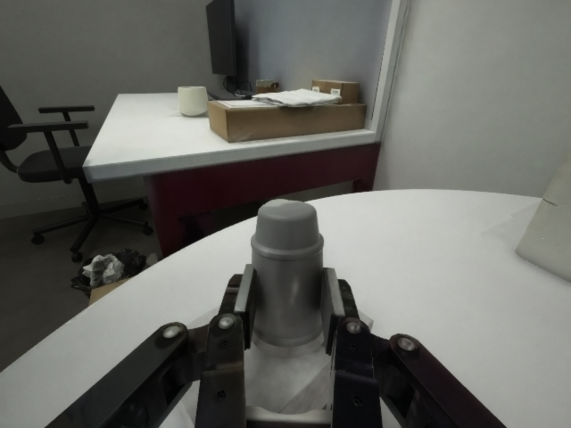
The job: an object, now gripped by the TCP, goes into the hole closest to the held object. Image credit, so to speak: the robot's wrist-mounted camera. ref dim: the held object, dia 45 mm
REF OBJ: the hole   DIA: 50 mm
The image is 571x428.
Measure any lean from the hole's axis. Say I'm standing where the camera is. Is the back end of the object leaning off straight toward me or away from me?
Away

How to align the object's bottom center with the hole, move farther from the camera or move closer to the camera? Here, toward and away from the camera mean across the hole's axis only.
Farther

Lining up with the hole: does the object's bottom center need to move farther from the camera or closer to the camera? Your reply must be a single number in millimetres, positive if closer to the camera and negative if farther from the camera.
-4.2
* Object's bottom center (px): (287, 318)
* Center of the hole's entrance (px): (287, 319)
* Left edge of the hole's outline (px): (246, 317)
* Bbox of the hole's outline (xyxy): [245, 289, 328, 358]
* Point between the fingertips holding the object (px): (288, 280)
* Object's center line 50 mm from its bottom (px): (288, 240)
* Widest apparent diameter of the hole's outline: 83 px
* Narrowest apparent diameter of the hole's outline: 69 px
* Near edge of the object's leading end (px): (286, 349)
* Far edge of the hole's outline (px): (288, 289)
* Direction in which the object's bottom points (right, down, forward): [-0.01, 0.94, 0.33]
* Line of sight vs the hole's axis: 40°
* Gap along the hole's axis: 5.5 mm
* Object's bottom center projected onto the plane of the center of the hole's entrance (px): (287, 325)
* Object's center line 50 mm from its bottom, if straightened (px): (289, 248)
